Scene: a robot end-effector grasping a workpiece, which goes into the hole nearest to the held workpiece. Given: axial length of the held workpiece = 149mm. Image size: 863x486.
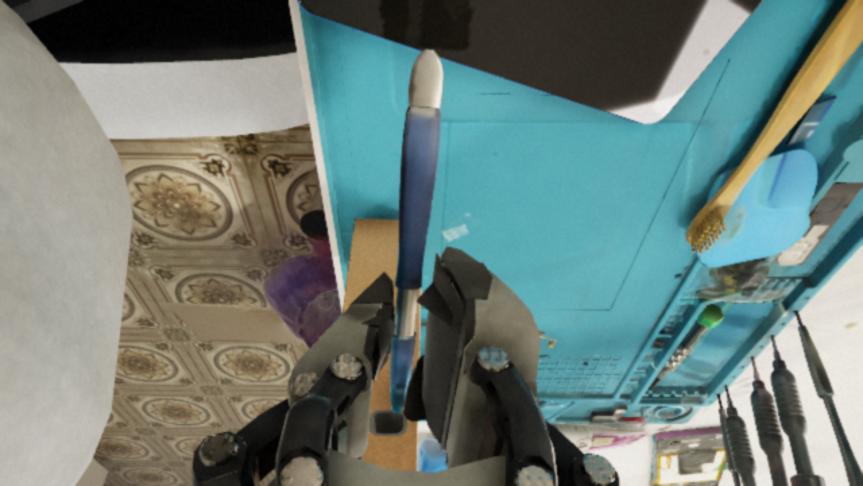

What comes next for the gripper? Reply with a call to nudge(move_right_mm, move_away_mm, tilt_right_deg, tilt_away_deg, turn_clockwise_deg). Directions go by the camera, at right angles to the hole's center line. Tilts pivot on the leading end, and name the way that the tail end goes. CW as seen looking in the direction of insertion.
nudge(-3.9, -1.1, -4, -7, 0)
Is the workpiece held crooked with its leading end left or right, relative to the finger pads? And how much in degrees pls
Right, 1 degree
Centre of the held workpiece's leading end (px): (397, 411)
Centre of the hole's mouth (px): (388, 422)
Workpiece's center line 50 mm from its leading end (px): (404, 331)
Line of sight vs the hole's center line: 23 degrees
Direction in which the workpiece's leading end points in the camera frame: [-0.09, 0.75, 0.65]
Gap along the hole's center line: 7 mm
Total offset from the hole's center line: 4 mm
